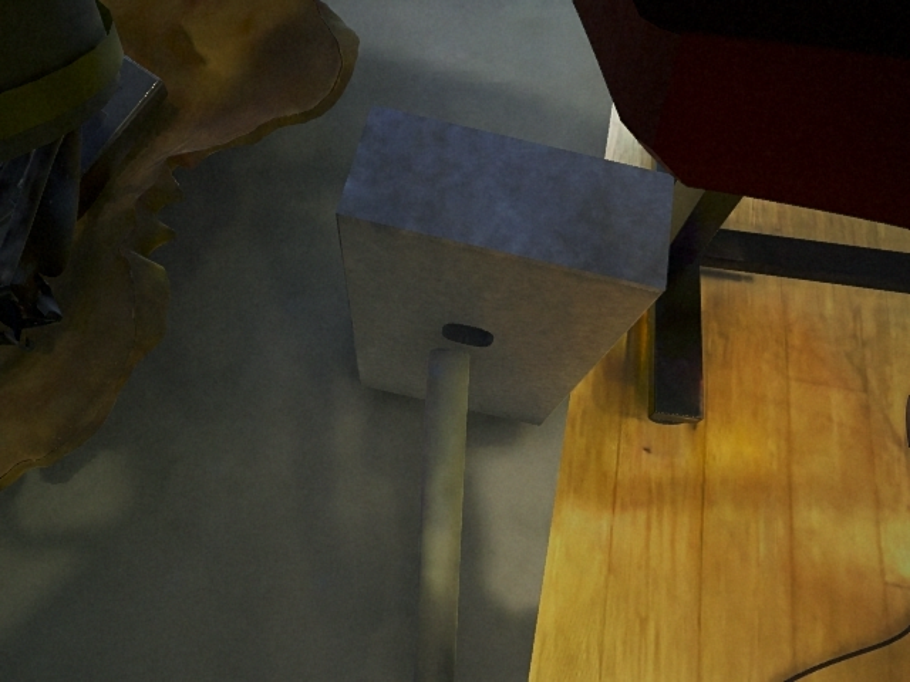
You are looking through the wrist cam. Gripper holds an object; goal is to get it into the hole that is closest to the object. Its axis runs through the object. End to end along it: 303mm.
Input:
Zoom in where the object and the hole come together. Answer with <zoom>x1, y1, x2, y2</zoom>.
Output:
<zoom>370, 290, 560, 480</zoom>
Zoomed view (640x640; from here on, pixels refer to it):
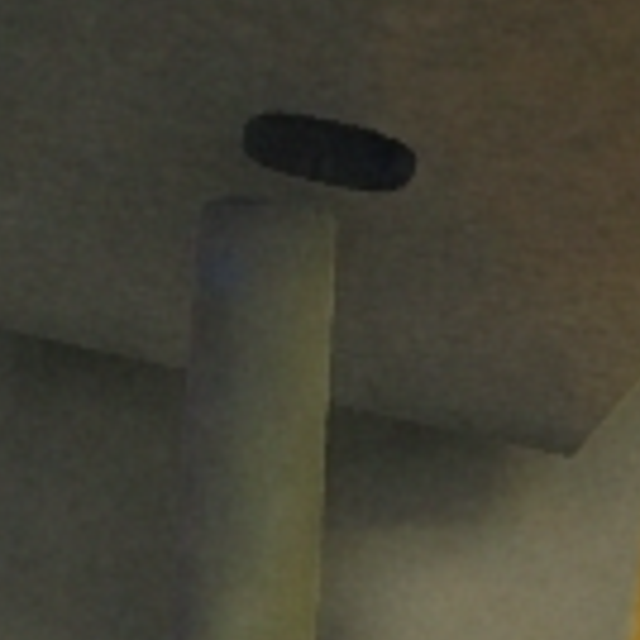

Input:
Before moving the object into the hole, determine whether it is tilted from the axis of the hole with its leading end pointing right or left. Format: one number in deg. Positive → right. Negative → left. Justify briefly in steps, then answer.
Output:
Leading end at [266, 206]
20 mm back along its center line: [253, 470]
If it were straight, that would be at [209, 456]
The difference has a component of 45.3 px right
At about 13.63 px/mm, that's 45.3 / 13.63 = 3.3 mm
Its back end leans asin(3.3 / 20) = 9° that way, so its leading end points left
Answer: -9

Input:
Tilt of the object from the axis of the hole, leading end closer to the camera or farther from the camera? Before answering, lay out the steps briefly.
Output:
If it were straight, the object would be seen about 68° from end-on
It's seen about 79° from end-on
Its back end leans 79 - 68 = 11° farther from the camera, so its leading end points closer to the camera
Answer: Closer
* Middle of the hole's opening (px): [328, 153]
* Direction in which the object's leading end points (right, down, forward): [0.05, -0.98, 0.20]
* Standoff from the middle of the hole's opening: 5.3 mm
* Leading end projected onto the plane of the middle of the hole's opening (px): [280, 143]
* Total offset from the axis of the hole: 3.8 mm
